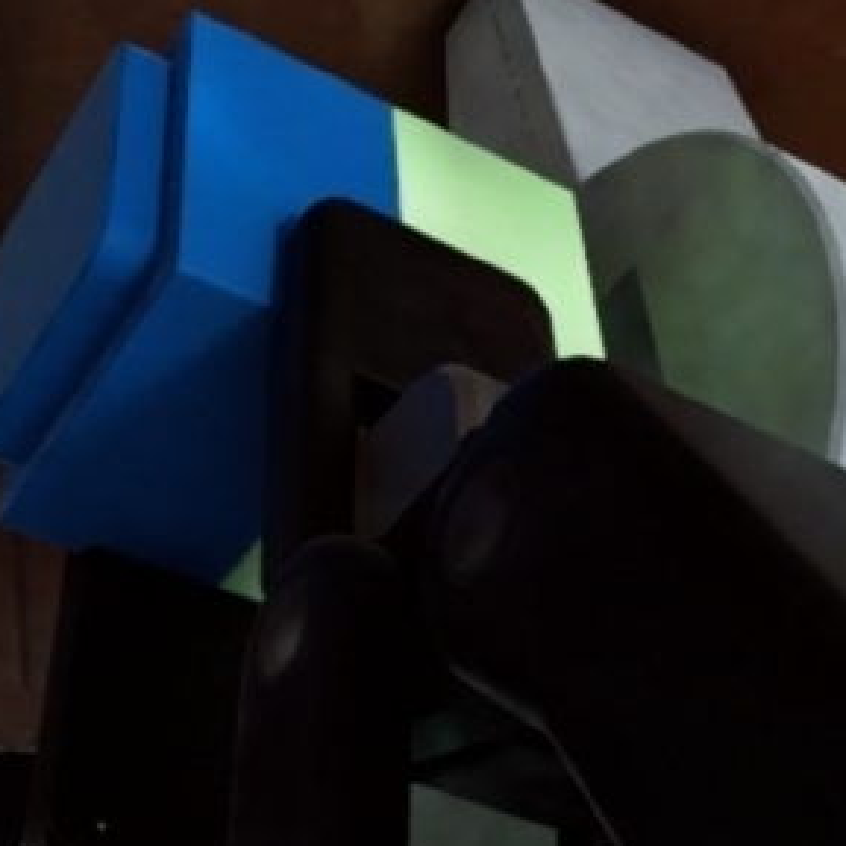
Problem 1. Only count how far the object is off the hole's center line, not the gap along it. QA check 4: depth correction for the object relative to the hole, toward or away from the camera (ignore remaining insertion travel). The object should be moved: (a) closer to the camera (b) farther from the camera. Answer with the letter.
b
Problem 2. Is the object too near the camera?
Yes
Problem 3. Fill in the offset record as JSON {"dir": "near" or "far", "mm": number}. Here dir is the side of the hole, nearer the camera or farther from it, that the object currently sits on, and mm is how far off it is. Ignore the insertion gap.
{"dir": "near", "mm": 2.8}
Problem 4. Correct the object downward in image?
Yes
